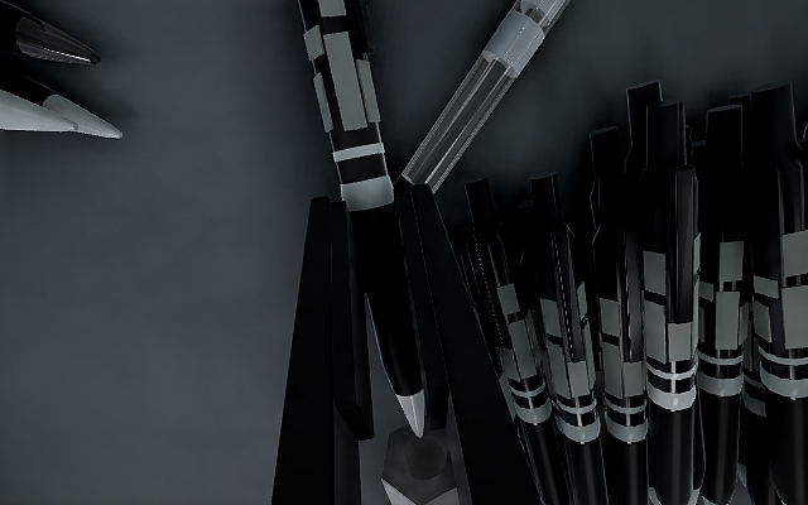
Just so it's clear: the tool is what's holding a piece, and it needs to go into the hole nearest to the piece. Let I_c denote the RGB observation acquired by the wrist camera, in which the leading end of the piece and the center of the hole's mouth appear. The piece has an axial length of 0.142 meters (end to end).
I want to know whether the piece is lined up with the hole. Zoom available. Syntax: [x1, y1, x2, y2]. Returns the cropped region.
[310, 290, 520, 500]
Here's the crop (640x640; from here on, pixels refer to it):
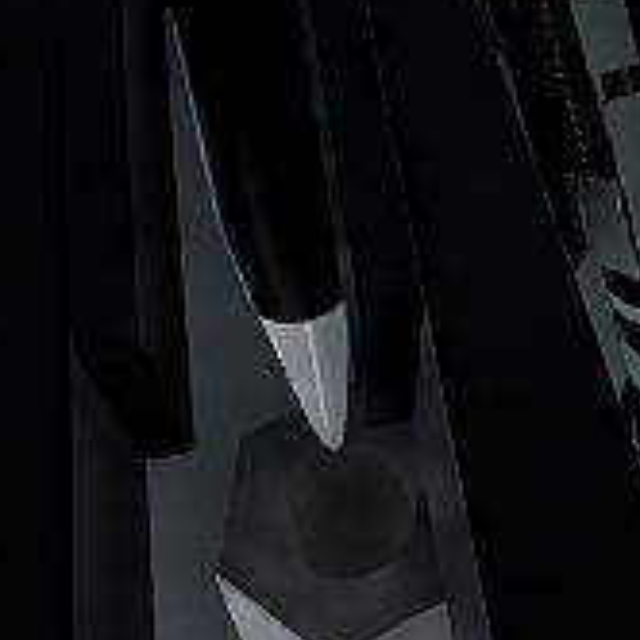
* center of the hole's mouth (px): (346, 507)
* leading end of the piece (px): (333, 443)
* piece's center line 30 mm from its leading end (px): (266, 130)
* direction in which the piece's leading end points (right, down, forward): [0.19, 0.95, 0.23]
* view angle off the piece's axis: 51 degrees
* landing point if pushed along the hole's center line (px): (337, 455)
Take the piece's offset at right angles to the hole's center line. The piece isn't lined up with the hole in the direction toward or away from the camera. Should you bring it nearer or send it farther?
Nearer
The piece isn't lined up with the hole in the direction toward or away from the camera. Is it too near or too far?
Too far
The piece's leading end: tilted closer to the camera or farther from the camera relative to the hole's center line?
closer
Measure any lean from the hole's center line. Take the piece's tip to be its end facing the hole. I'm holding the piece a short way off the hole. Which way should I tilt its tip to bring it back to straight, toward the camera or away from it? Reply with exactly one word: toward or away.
away
